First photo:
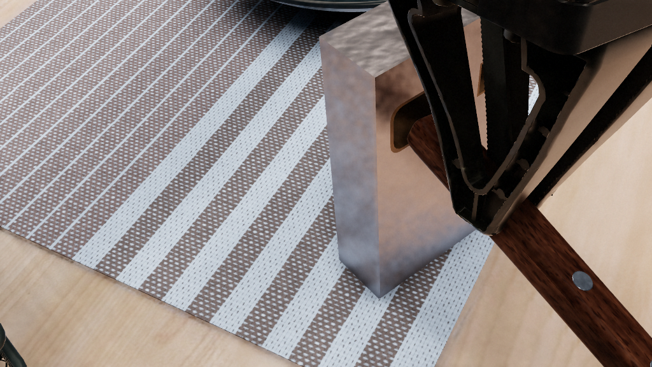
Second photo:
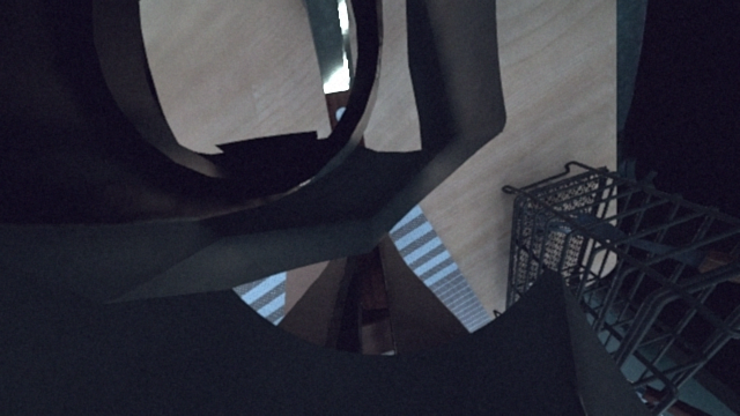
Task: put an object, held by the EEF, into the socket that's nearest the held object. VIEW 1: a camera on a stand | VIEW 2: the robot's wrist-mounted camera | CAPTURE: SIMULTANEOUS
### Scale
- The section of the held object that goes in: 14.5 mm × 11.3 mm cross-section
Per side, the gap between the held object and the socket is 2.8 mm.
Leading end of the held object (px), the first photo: (425, 122)
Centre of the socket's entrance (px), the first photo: (418, 117)
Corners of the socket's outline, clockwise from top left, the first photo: (393, 111), (444, 80), (442, 122), (393, 152)
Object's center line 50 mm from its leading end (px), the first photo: (540, 252)
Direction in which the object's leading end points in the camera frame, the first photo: [-0.57, -0.73, 0.38]
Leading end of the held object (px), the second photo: (377, 303)
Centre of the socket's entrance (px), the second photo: (373, 306)
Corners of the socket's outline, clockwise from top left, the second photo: (352, 298), (387, 287), (397, 314), (358, 326)
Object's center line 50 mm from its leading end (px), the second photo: (361, 211)
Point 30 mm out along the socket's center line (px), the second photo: (364, 266)
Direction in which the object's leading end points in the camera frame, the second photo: [0.15, 0.93, 0.32]
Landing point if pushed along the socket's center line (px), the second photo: (378, 308)
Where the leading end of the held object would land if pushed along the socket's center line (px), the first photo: (414, 114)

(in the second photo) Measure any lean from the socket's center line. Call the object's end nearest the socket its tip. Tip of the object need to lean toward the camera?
No

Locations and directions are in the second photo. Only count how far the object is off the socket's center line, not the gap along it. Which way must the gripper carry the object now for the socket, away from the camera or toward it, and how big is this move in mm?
Away from the camera, 2.3 mm.

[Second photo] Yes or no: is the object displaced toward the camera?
Yes

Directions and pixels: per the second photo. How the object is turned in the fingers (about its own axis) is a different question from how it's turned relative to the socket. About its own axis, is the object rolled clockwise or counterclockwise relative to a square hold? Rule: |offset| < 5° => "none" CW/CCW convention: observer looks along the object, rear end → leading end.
none

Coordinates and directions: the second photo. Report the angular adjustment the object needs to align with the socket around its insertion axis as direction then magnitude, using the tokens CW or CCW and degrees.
CCW 11.6

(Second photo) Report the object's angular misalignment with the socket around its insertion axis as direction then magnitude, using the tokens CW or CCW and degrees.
CW 11.6

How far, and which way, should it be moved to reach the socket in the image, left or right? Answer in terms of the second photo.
2.2 mm left

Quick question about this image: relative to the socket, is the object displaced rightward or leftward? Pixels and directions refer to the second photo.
It's displaced rightward.
